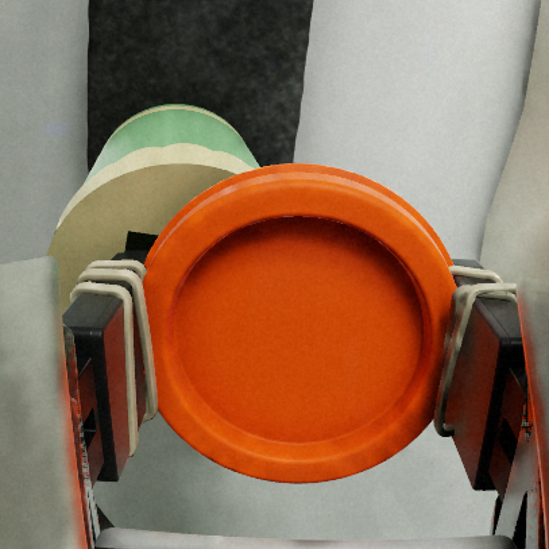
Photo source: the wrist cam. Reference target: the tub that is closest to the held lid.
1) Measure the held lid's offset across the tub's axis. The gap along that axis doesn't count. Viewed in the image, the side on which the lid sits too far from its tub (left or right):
Right
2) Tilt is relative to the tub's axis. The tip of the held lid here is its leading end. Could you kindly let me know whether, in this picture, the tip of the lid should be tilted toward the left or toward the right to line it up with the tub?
The tip should be tilted toward the left.
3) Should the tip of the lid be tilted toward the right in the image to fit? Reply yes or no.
no
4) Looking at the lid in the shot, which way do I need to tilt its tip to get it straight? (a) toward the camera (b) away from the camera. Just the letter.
a
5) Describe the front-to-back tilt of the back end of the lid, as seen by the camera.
Leaning toward the camera
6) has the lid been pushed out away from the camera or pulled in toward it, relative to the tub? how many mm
pushed out away from the camera, 2.3 mm
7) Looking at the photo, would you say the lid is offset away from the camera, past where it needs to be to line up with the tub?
Yes
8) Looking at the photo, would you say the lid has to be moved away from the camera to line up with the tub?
No
